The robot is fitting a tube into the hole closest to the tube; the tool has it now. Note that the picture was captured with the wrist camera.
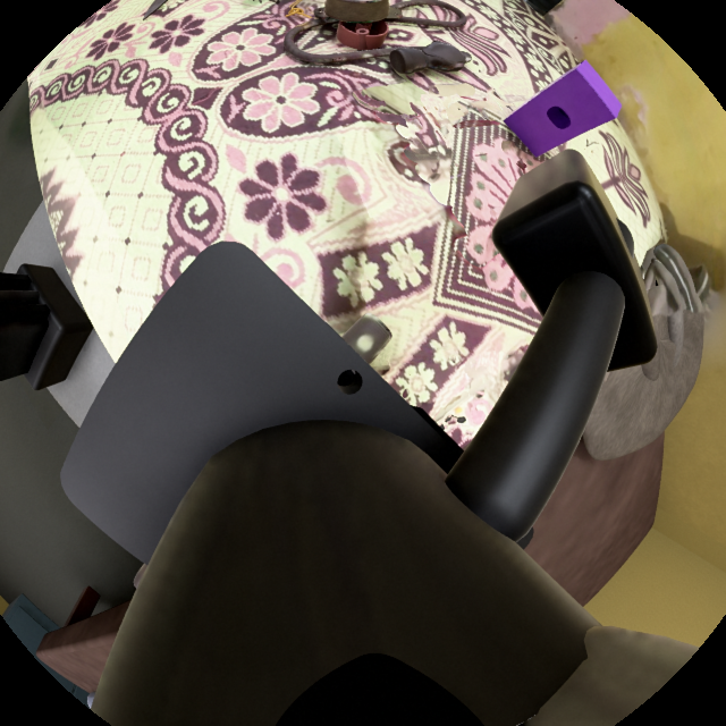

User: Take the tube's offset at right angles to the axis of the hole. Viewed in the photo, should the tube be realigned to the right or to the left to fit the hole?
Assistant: Right
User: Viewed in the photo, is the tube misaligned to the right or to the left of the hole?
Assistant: Left
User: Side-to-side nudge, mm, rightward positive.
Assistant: 5 mm
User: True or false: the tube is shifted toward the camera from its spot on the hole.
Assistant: False
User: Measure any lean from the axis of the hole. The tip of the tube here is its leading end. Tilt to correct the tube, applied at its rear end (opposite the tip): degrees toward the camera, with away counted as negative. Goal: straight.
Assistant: -8°
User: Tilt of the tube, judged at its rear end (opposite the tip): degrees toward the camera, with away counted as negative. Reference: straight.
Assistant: 8°
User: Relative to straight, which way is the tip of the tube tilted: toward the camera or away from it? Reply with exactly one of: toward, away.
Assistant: away
